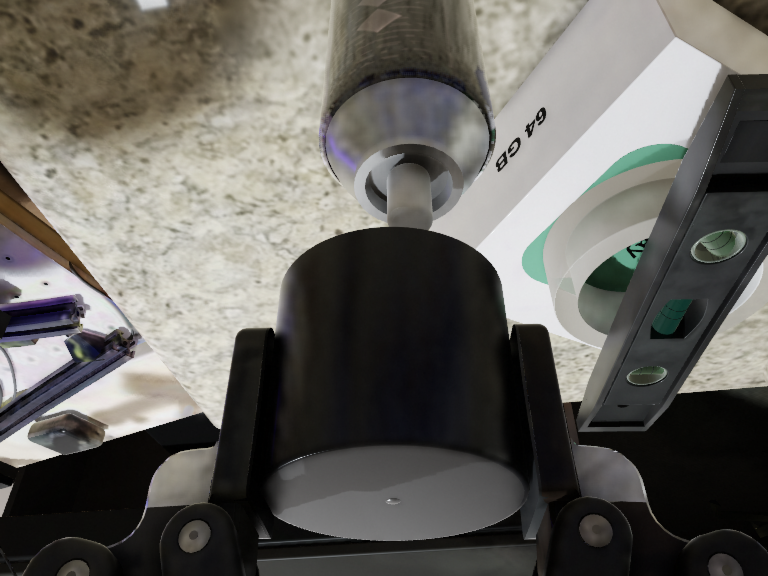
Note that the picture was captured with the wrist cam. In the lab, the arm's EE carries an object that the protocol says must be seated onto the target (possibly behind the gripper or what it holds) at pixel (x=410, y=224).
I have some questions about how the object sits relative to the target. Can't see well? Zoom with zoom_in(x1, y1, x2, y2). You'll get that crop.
zoom_in(200, 140, 550, 490)
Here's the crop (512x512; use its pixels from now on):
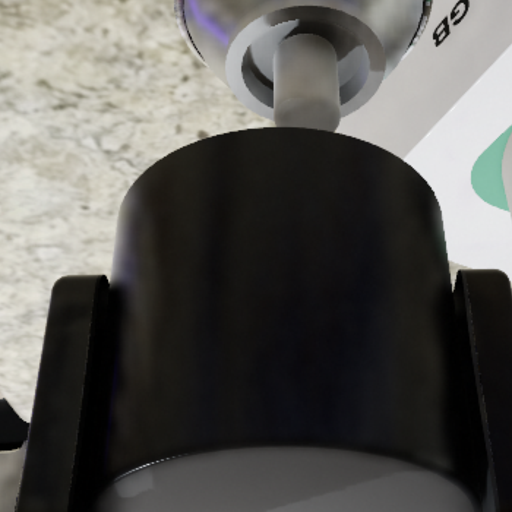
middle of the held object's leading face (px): (279, 236)
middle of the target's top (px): (307, 123)
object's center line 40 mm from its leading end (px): (281, 476)
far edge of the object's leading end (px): (283, 321)
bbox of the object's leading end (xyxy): [117, 125, 442, 320]
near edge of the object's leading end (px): (274, 124)
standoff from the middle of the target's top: 26.7 mm
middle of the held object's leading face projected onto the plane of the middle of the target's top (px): (278, 116)
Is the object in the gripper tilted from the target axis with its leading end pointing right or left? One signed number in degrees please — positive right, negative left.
0
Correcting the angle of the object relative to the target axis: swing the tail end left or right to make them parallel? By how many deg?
0°
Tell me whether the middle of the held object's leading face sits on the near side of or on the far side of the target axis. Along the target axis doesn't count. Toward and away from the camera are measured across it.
near side
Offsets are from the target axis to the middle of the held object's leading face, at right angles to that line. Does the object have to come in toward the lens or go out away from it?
out
